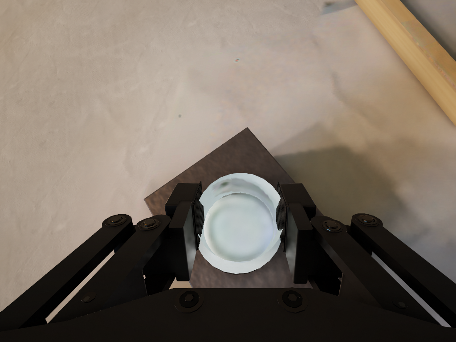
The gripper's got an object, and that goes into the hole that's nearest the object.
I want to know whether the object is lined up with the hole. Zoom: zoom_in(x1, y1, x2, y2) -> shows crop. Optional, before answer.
zoom_in(140, 160, 300, 320)
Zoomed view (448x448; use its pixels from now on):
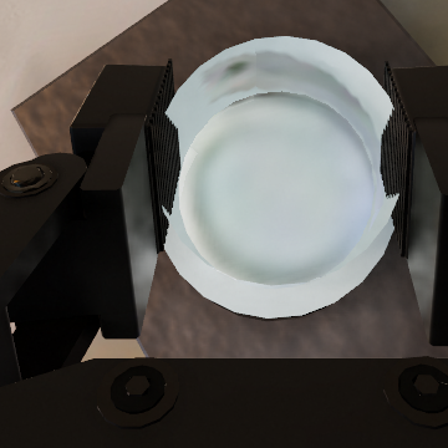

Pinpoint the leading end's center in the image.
(274, 202)

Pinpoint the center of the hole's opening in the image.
(274, 204)

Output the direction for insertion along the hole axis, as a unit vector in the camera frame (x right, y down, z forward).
[0.17, 0.35, 0.92]

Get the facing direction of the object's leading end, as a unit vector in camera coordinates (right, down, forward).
[0.04, 0.34, 0.94]

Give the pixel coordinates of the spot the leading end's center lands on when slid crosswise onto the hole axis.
(272, 202)

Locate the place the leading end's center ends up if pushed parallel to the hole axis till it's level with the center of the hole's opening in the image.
(276, 204)

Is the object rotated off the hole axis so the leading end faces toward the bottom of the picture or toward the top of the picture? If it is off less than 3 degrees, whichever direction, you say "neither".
neither

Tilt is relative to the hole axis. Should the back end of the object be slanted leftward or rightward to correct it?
It should be slanted leftward.

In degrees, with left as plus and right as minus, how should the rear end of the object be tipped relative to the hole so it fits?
+8°
